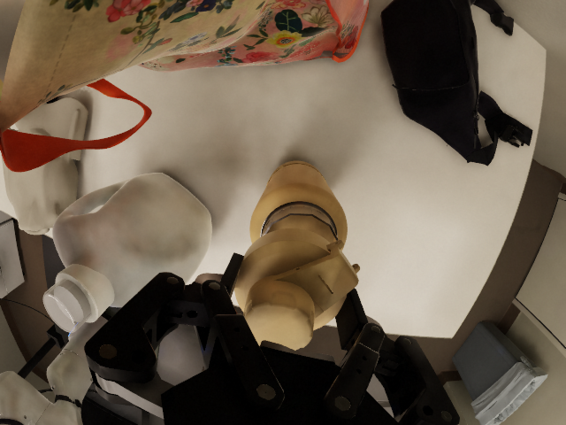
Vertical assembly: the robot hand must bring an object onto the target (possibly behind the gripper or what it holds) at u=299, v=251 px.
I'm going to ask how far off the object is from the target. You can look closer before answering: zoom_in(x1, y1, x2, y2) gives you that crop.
zoom_in(200, 160, 360, 320)
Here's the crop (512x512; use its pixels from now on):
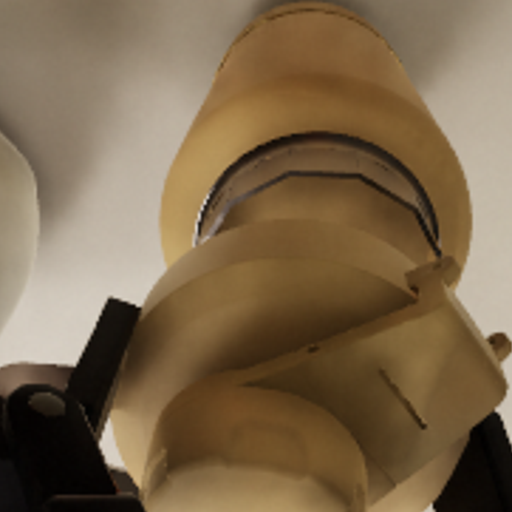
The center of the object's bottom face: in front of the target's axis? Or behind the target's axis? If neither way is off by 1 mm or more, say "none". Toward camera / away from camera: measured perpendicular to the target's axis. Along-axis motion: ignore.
behind
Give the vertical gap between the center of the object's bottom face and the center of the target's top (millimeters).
32.4
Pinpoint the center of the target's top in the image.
(319,293)
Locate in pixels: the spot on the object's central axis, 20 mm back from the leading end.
(289,426)
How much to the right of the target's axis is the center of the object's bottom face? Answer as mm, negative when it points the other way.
-5.9
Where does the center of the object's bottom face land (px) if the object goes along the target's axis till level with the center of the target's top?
(295,304)
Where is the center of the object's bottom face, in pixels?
(293,372)
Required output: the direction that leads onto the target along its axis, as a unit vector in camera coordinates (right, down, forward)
[0.04, -0.29, 0.95]
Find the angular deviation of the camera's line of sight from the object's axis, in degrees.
30
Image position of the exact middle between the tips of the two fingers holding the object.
(292,381)
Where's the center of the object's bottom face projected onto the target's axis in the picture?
(321,360)
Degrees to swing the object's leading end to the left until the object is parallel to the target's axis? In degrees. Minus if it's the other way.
1
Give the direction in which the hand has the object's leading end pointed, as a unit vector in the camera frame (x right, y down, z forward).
[0.06, -0.28, 0.96]
